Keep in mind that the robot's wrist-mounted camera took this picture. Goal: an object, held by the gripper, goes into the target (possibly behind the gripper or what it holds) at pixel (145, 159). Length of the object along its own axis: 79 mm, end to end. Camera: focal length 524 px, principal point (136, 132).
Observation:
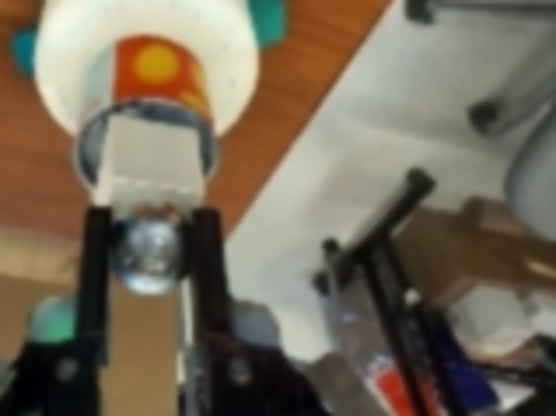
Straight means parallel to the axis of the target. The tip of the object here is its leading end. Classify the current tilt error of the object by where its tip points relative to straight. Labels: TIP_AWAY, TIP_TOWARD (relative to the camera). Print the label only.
TIP_AWAY

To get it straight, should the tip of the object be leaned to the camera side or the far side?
Lean it 20.6° to the camera side.

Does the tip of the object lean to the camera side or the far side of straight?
It leans to the far side, by 20.6°.

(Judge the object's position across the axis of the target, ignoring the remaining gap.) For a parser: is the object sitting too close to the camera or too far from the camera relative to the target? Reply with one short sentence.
It is too close to the camera.

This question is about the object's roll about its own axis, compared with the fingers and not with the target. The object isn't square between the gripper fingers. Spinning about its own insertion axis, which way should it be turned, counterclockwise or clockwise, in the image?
counterclockwise

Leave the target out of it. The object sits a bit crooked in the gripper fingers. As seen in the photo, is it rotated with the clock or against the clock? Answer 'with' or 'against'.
with

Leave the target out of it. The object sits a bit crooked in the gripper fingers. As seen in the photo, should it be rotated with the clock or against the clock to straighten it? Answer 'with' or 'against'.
against
